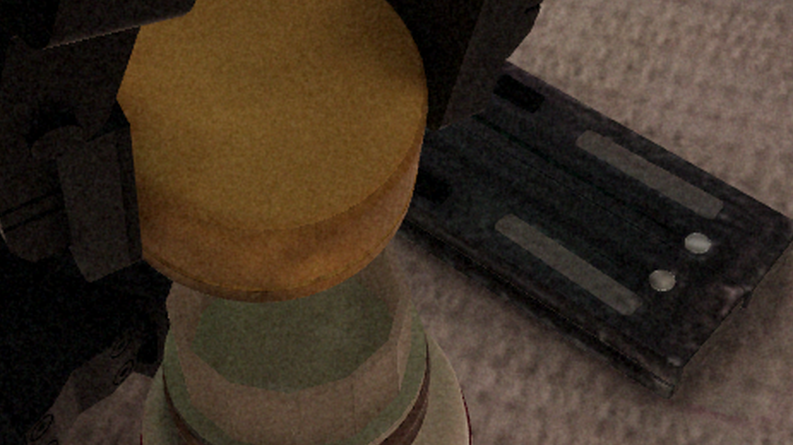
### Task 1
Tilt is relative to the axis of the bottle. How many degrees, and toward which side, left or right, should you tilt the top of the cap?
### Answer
5 degrees, left
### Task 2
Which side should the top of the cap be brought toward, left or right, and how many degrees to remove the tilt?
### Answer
Left, 5°
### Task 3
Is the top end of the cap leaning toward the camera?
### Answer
Yes
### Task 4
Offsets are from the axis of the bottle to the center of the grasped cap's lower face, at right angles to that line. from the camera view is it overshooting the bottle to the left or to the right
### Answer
to the left
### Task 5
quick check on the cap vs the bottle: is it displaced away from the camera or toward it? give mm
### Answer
away from the camera, 2.8 mm
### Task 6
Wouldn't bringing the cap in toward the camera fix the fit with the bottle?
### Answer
Yes
